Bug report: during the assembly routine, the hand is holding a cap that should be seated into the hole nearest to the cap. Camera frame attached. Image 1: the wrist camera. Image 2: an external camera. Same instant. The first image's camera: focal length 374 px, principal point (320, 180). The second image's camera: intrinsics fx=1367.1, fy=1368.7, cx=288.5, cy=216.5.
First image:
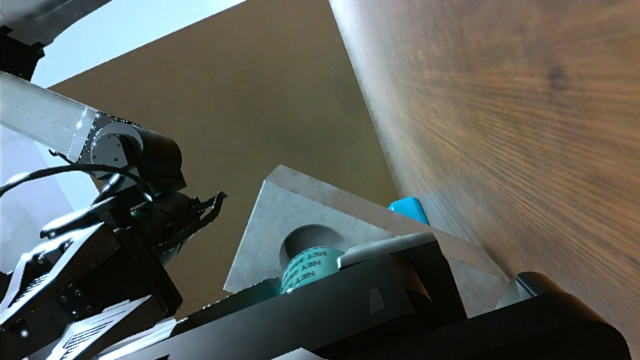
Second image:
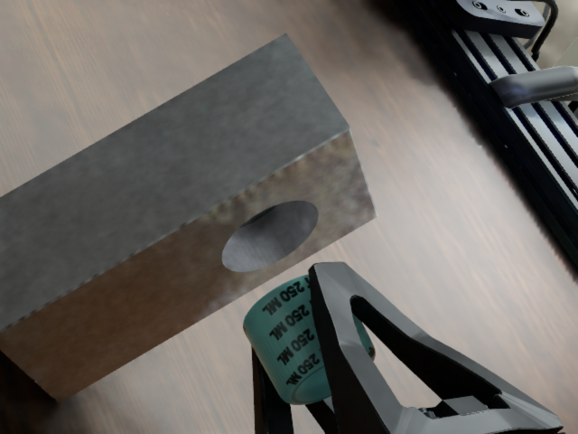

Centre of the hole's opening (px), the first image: (315, 258)
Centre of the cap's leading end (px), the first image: (323, 283)
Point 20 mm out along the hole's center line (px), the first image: (311, 278)
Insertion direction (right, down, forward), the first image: [0.07, -0.21, 0.97]
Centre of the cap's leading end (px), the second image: (290, 301)
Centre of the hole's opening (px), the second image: (270, 236)
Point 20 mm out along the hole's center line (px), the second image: (300, 286)
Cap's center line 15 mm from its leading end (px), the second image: (311, 342)
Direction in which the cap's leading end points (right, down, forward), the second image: [-0.43, -0.78, 0.45]
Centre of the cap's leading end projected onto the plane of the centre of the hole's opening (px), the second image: (257, 247)
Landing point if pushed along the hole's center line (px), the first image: (326, 260)
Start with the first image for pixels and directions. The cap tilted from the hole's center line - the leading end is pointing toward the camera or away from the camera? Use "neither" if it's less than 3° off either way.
neither
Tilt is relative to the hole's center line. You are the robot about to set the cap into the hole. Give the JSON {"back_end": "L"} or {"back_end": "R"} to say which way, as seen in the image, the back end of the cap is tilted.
{"back_end": "R"}
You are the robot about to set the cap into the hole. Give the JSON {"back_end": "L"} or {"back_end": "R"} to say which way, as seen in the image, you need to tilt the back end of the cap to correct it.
{"back_end": "L"}
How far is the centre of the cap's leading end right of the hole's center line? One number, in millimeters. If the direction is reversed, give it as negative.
5.4
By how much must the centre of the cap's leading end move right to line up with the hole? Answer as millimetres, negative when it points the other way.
-5.4
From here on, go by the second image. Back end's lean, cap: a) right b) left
b
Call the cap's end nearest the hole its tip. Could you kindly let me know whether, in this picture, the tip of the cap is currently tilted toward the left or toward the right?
The tip is tilted toward the right.
